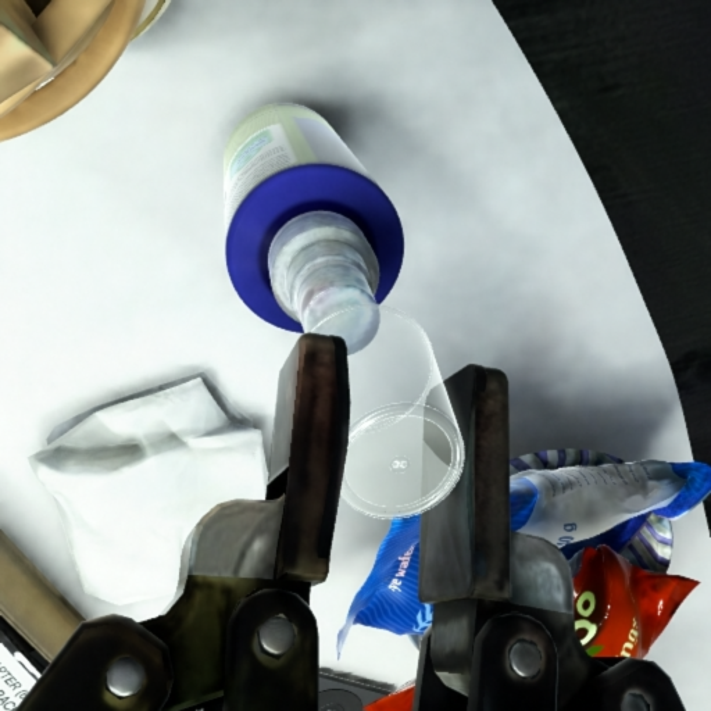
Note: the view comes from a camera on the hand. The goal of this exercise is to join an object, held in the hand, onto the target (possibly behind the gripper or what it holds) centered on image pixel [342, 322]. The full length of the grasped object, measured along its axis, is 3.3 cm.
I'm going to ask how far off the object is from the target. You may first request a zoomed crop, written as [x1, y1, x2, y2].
[170, 160, 490, 480]
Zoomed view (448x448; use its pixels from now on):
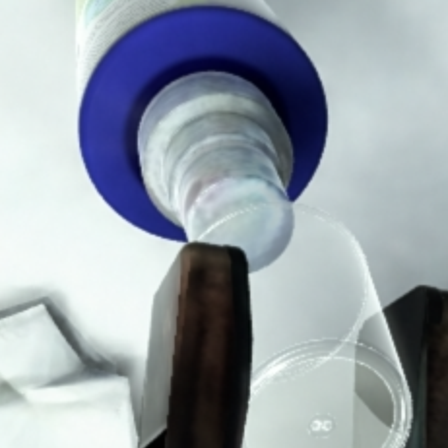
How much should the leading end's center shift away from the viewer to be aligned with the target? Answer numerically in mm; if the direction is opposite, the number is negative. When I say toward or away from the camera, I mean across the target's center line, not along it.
2.3
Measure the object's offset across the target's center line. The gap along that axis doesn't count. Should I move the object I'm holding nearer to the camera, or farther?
I should move it farther.
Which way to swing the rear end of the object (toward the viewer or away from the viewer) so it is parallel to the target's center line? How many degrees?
Toward, 1 deg
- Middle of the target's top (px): (241, 227)
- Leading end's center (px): (270, 293)
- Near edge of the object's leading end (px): (237, 207)
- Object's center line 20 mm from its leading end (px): (299, 367)
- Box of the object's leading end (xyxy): [170, 199, 368, 381]
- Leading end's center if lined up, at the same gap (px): (272, 309)
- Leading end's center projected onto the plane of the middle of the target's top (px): (239, 214)
